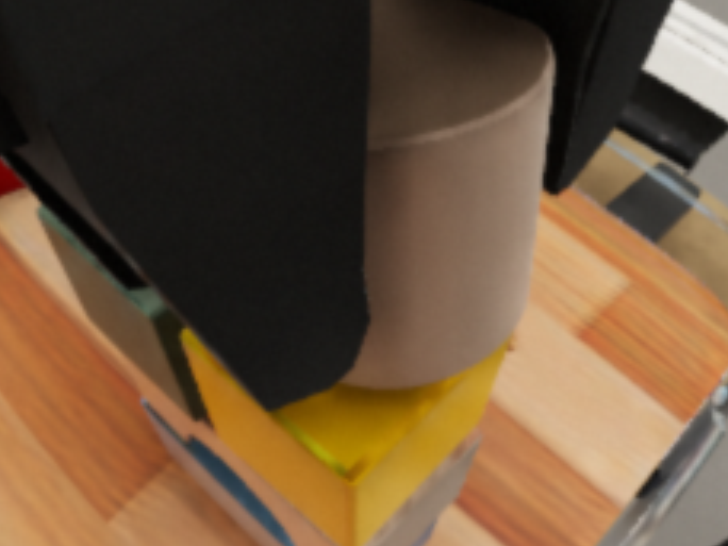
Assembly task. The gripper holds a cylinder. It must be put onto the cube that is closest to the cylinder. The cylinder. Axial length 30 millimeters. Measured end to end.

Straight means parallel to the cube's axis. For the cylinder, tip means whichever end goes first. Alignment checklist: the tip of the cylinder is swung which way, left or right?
right

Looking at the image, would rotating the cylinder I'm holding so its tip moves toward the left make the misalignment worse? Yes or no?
No

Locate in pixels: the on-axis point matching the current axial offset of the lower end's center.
(349, 294)

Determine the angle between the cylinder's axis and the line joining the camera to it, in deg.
42.3

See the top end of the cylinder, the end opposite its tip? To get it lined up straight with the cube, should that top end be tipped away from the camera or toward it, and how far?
Toward the camera, 4.5 degrees.

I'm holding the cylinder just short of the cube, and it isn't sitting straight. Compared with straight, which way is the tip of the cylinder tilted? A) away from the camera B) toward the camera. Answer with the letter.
B

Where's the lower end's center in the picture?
(397, 283)

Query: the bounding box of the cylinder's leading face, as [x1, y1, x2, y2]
[268, 197, 528, 393]

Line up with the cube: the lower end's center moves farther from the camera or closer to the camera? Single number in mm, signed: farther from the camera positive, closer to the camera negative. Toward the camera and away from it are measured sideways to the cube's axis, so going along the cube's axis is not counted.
-1.8

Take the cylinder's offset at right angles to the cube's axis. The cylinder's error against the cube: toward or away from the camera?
Away

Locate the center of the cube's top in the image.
(349, 319)

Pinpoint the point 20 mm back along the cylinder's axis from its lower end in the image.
(381, 138)

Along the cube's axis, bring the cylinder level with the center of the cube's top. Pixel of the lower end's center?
(394, 309)

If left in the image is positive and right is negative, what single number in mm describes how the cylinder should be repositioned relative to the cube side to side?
+5.2 mm

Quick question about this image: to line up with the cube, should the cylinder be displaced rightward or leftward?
It should be displaced leftward.
